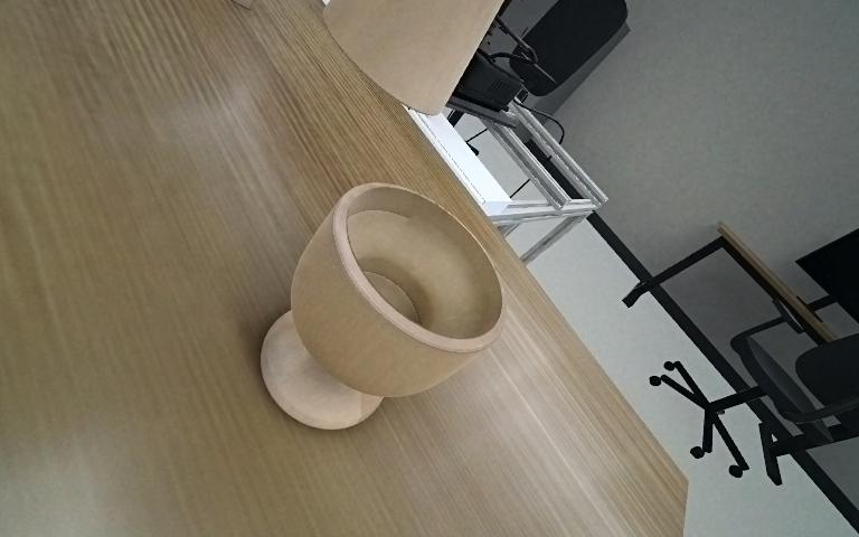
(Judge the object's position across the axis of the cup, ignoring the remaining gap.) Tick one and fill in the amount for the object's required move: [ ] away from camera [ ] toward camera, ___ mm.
Toward camera, 2.4 mm
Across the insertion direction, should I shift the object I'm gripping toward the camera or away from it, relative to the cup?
I should shift it toward the camera.
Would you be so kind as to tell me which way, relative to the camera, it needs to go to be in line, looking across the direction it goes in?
Toward the camera
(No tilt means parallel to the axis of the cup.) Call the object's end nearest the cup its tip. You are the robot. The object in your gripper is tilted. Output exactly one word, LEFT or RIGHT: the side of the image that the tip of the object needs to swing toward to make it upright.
RIGHT
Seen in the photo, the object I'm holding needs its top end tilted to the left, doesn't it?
Yes
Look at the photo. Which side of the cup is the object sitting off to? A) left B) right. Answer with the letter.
A
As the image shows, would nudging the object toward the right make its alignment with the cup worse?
No
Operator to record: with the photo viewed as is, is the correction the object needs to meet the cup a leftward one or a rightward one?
Rightward
